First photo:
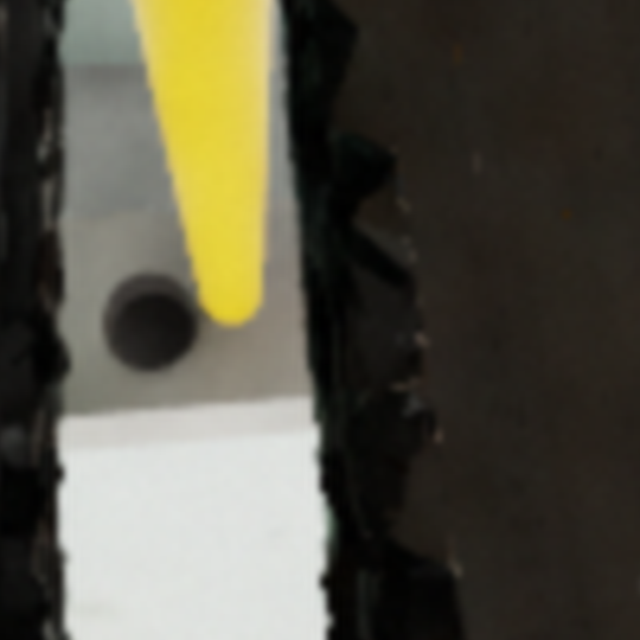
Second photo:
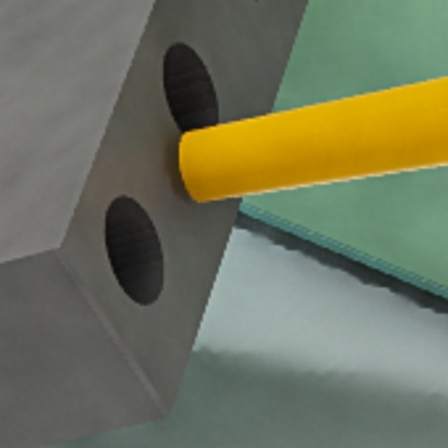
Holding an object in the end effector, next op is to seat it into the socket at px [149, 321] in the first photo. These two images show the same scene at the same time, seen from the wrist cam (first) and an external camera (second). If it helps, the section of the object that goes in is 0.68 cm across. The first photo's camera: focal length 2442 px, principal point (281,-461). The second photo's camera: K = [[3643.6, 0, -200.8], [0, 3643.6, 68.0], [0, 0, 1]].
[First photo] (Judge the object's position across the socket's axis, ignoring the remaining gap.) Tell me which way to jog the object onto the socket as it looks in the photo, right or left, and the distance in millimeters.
Left, 8.1 millimeters

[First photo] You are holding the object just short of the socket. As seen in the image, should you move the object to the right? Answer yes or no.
No

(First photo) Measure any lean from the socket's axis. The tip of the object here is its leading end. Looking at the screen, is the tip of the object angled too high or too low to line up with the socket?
Too low

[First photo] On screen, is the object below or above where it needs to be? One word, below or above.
above

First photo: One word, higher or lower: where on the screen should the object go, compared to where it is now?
lower

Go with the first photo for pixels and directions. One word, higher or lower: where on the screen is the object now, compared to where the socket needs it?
higher
